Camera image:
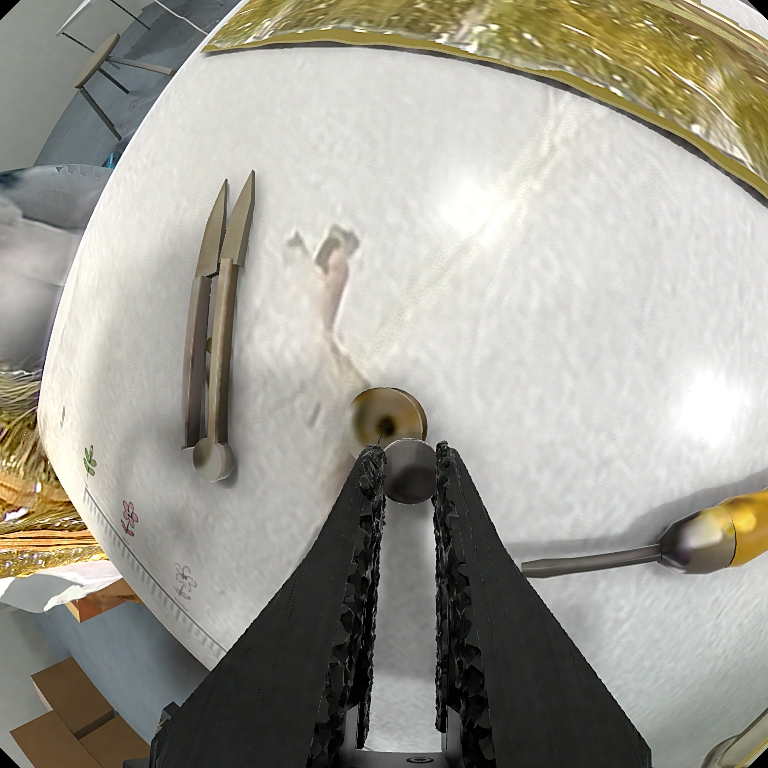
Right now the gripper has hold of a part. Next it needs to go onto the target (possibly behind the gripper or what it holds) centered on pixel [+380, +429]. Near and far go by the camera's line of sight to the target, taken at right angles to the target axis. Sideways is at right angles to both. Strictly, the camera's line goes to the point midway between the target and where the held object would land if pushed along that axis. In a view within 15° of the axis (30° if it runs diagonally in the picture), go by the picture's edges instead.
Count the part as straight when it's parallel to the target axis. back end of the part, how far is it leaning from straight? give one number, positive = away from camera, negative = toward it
-12.4°

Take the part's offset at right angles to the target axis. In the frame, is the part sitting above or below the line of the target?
Below

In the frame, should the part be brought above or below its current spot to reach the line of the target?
Above

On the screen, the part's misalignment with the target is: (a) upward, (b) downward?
(b) downward

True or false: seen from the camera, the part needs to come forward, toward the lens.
False

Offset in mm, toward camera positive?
3 mm
